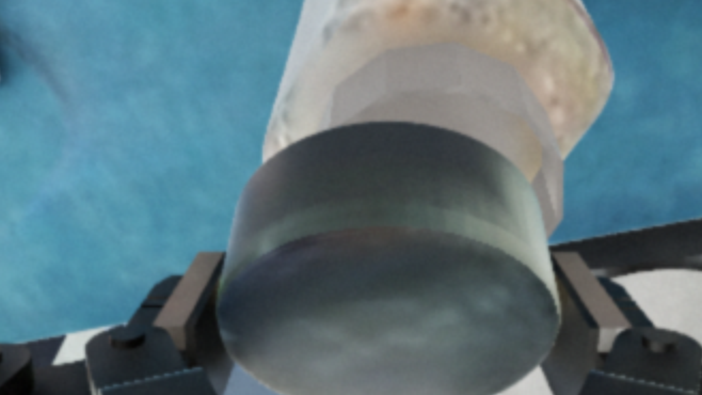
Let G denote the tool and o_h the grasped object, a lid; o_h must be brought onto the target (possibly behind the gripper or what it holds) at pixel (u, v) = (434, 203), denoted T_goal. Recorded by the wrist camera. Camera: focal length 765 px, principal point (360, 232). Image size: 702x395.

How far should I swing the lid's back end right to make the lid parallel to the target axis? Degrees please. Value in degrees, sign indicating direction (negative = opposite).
0
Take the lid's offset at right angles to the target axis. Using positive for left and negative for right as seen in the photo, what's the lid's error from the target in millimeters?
+10.0 mm
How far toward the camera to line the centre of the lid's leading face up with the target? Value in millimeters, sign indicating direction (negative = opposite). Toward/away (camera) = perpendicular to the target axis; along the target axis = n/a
-0.7
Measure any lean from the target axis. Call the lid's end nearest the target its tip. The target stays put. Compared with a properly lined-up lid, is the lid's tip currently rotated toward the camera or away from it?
The tip is rotated 12° toward the camera.
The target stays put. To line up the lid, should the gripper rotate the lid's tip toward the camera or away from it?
Rotate the tip 12° away from the camera.
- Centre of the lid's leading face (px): (387, 236)
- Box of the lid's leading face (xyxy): [234, 120, 541, 321]
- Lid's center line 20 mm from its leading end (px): (387, 319)
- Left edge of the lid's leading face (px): (236, 241)
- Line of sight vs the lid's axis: 49°
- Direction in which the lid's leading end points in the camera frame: [0.02, -0.76, 0.65]
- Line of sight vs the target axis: 35°
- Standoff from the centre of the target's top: 11.8 mm
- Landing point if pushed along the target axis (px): (387, 202)
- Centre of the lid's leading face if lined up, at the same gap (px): (437, 237)
